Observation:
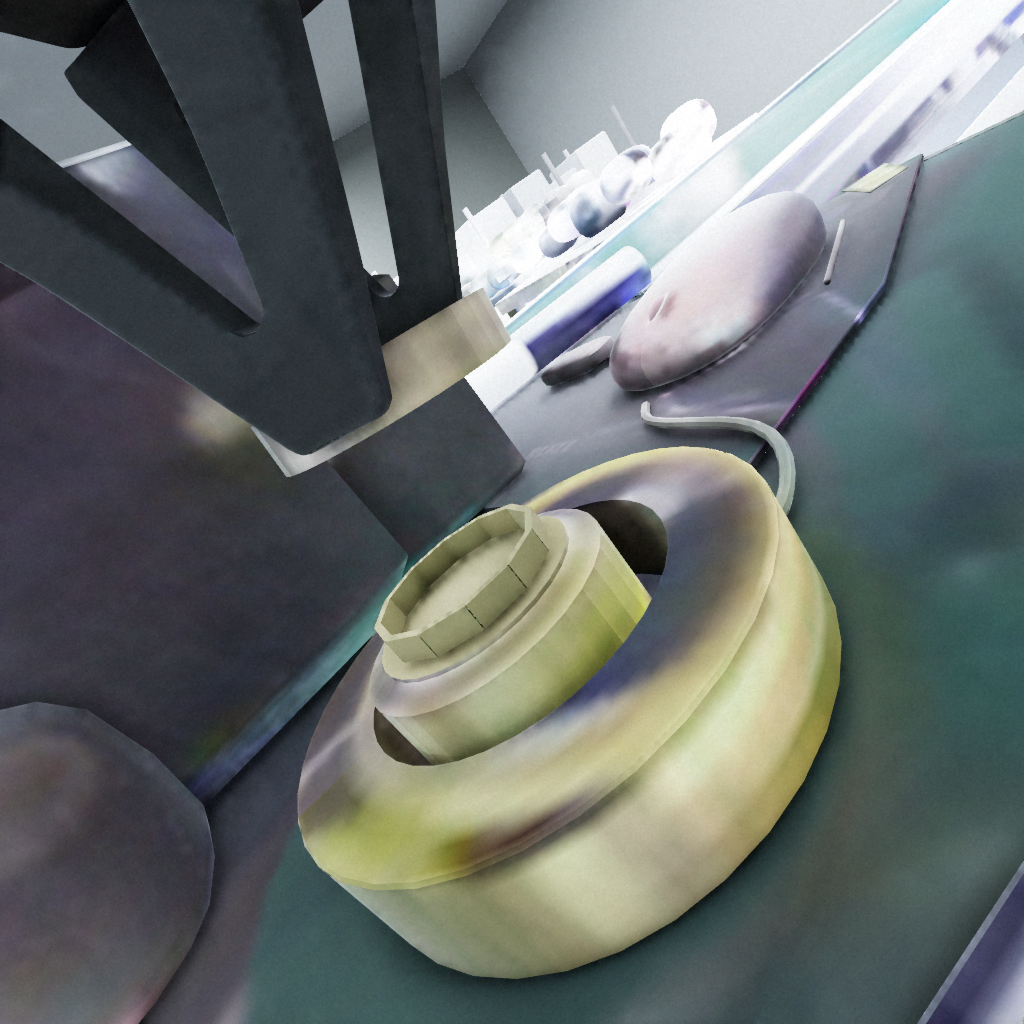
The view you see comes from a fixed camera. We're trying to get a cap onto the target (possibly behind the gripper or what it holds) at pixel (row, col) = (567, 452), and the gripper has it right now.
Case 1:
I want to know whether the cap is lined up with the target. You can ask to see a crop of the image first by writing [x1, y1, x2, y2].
[270, 250, 790, 770]
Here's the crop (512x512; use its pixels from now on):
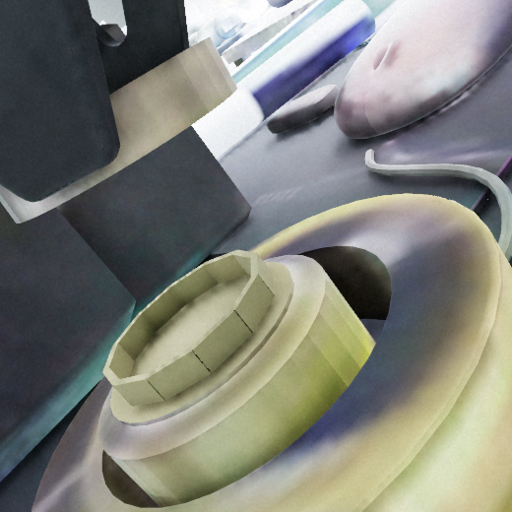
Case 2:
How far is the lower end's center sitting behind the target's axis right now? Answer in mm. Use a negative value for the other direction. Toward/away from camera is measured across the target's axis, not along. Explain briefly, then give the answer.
Lower end at [127, 152], target at [179, 312]
Gap along the axis ≈ 27.6 mm
Pushed straight on, it lands at [229, 282]
Its miss has a component of 8.0 px toward the viewer
Scale that way ≈ 1.9 px/mm
Offset = 8.0 / 1.9 = 4.2 mm
Answer: -4.2
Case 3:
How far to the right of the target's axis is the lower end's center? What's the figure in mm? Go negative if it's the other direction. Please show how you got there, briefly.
Lower end at [127, 152], target at [179, 312]
Gap along the axis ≈ 27.6 mm
Pushed straight on, it lands at [229, 282]
Its miss has a component of 57.9 px to the right
Scale that way ≈ 5.76 px/mm
Offset = 57.9 / 5.76 = 10.1 mm
Answer: +10.1
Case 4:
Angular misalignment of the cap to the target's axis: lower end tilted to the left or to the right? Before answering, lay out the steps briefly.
Lower end at [127, 152]
10 mm back along its center line: [91, 95]
If it were straight, that would be at [85, 99]
The difference has a component of 6.9 px to the right
At about 6.57 px/mm, that's 6.9 / 6.57 = 1.1 mm
Its top leans asin(1.1 / 10) = 6° that way, so its lower end points to the left
Answer: Left
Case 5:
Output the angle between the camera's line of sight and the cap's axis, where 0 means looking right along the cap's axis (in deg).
86°
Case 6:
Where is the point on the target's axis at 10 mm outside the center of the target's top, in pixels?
[144, 270]
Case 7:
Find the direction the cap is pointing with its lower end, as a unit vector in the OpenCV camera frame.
[0.49, 0.81, 0.30]
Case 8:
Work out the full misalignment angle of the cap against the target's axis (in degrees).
6°
